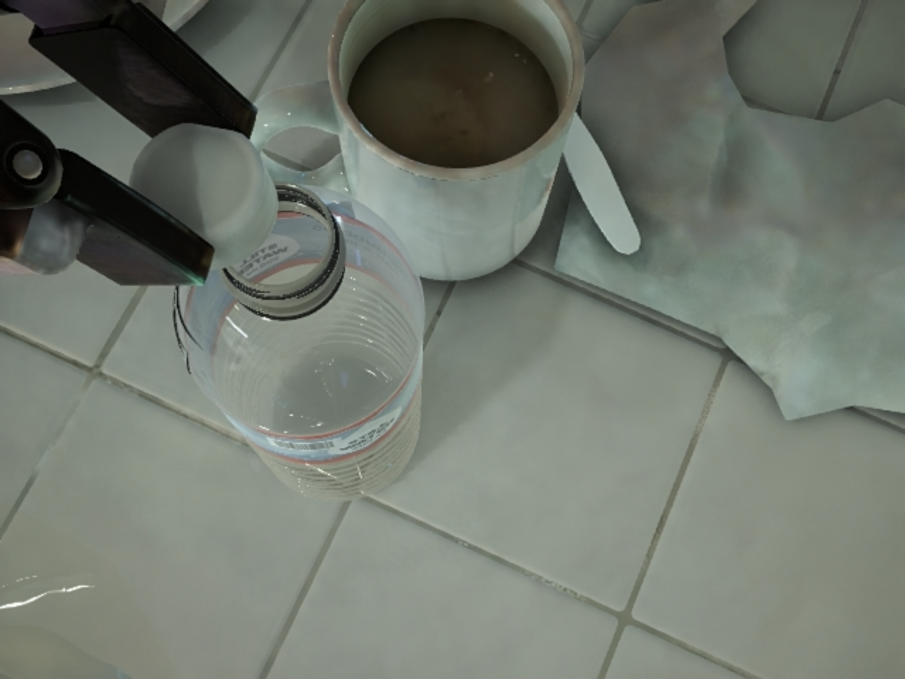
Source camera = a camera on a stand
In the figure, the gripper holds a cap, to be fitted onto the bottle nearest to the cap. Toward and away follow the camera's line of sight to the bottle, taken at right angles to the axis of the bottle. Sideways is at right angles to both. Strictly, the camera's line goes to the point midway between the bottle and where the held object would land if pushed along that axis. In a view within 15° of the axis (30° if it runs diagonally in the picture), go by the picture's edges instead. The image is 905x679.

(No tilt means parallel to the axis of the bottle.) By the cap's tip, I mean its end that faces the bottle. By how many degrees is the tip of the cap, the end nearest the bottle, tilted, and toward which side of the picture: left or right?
2° to the right
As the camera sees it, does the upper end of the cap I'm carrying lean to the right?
No
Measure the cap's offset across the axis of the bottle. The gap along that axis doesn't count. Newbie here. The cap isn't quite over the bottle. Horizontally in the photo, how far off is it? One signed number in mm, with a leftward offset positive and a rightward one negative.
+10 mm
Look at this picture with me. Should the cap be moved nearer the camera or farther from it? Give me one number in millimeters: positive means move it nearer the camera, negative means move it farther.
+5 mm
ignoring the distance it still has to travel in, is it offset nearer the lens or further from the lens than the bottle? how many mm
further from the lens, 5 mm
